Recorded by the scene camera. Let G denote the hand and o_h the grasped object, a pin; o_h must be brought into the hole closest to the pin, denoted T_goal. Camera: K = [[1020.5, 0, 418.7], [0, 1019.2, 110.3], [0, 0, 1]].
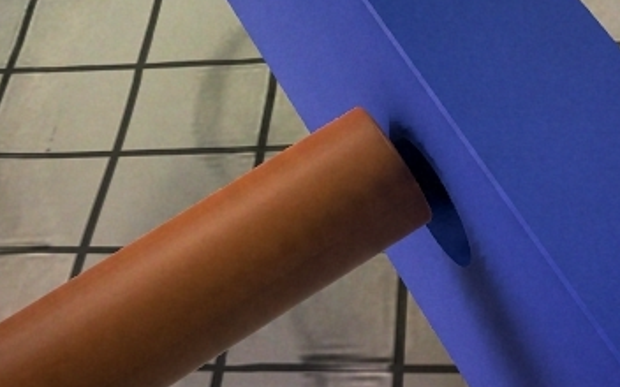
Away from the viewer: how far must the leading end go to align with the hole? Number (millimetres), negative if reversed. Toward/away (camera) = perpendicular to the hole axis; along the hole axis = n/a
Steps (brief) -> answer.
Leading end at (397, 161), hole at (431, 202)
Gap along the axis ≈ 3.0 mm
Pushed straight in, it lands at (410, 154)
Its miss has a component of 4.4 px toward the viewer
Scale that way ≈ 1.26 px/mm
Offset = 4.4 / 1.26 = 3.5 mm
So: 3.5
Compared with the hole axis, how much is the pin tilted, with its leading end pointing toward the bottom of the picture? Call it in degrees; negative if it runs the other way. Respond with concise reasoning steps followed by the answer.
Leading end at (397, 161)
50 mm back along its center line: (165, 305)
If it were straight, that would be at (153, 289)
The difference has a component of 19.7 px toward the bottom of the picture
At about 5.57 px/mm, that's 19.7 / 5.57 = 3.5 mm
Its tail end leans asin(3.5 / 50) = 4° that way, so its leading end points toward the top of the picture
So: -4
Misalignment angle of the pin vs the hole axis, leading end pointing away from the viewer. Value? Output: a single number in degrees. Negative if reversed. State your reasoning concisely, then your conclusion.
If it were straight, the pin would be seen about 77° from end-on
It's seen about 83° from end-on
Its tail end leans 83 - 77 = 6° away from the viewer, so its leading end points toward the viewer
So: -6
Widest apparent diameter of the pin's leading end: 136 px
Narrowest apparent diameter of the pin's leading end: 16 px
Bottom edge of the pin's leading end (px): (433, 219)
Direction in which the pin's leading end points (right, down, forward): [0.84, -0.52, 0.16]
